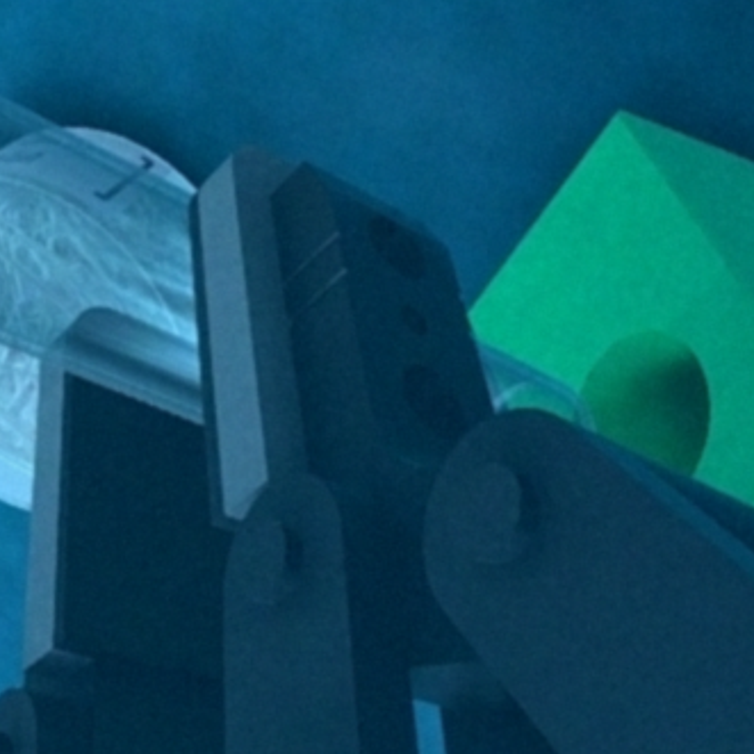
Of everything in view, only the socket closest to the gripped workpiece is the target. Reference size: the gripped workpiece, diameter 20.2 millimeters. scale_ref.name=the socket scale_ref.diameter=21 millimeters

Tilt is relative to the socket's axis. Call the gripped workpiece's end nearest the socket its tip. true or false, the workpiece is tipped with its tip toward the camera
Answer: false
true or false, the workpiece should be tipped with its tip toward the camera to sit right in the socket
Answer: true
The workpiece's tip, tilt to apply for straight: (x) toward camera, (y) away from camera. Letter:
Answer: x
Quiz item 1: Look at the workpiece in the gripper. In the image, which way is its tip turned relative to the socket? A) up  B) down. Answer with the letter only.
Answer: B
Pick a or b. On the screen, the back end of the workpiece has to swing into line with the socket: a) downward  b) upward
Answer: a
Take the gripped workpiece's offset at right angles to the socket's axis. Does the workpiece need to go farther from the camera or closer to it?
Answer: Closer to the camera, by 10.9 mm.
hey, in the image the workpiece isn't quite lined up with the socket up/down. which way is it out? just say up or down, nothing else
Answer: down
